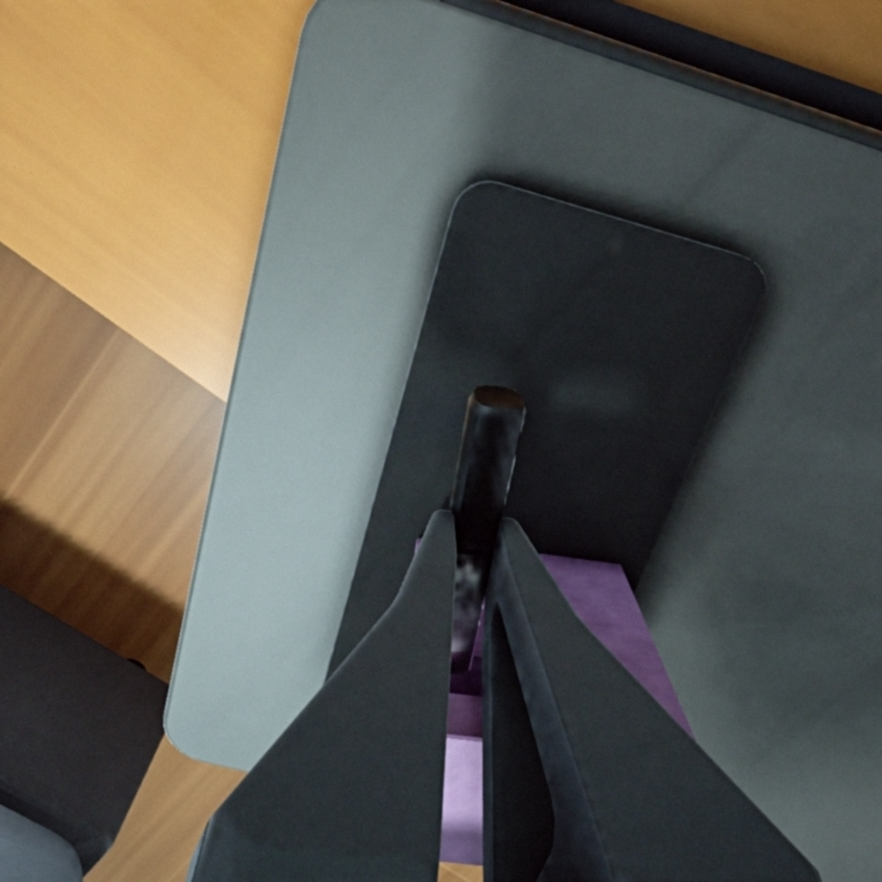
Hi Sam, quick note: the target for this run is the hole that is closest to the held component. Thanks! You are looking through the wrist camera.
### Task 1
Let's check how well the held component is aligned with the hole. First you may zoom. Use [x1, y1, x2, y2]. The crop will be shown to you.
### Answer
[310, 510, 560, 760]
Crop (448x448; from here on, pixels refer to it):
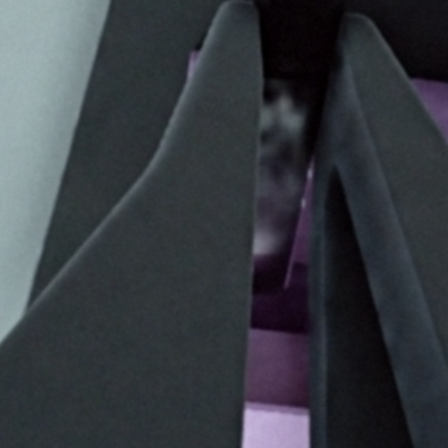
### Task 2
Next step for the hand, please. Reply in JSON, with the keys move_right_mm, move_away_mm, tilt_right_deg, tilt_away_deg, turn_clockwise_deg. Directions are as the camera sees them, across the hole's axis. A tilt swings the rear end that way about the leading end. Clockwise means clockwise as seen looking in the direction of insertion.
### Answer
{"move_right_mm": 3.6, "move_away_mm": -1.5, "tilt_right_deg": -1, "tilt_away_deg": 9, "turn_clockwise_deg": 6}
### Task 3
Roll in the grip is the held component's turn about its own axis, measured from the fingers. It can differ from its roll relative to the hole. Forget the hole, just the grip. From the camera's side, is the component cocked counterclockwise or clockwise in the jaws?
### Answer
counterclockwise
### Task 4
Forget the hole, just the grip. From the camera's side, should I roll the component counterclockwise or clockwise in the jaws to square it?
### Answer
clockwise
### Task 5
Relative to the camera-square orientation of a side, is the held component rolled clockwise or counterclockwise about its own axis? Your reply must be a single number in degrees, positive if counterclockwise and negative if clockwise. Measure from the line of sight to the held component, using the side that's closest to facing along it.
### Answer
14
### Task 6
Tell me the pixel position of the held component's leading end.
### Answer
[246, 269]
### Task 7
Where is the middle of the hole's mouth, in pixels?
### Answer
[274, 294]
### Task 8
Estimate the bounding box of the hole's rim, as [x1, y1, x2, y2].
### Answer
[223, 256, 327, 334]
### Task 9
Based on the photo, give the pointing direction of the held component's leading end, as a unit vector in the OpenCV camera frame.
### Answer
[-0.13, 0.85, 0.51]
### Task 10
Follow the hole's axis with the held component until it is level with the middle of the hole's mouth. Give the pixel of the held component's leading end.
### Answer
[245, 278]
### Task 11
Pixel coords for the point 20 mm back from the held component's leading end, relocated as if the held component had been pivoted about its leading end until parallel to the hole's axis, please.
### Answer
[274, 120]
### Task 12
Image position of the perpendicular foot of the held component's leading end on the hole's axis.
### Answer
[276, 285]
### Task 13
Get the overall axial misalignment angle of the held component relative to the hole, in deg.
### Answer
9
